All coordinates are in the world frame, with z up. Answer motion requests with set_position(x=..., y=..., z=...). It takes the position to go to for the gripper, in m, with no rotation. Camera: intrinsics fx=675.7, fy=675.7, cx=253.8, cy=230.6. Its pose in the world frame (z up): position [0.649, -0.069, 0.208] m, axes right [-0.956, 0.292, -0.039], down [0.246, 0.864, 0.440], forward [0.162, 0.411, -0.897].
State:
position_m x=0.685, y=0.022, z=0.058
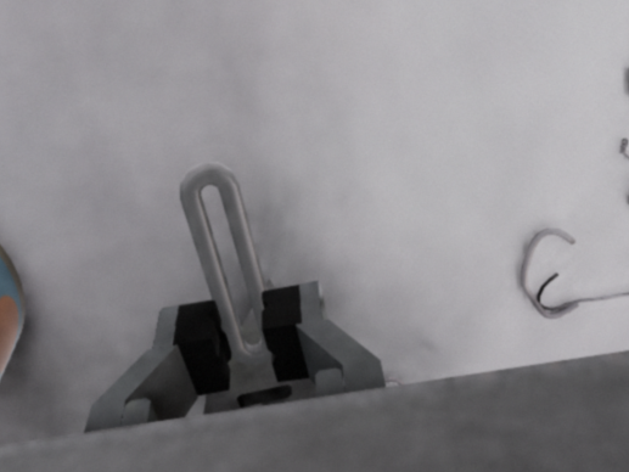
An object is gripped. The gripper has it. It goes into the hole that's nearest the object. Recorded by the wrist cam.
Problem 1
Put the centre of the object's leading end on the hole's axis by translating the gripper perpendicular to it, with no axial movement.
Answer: set_position(x=0.686, y=0.022, z=0.063)
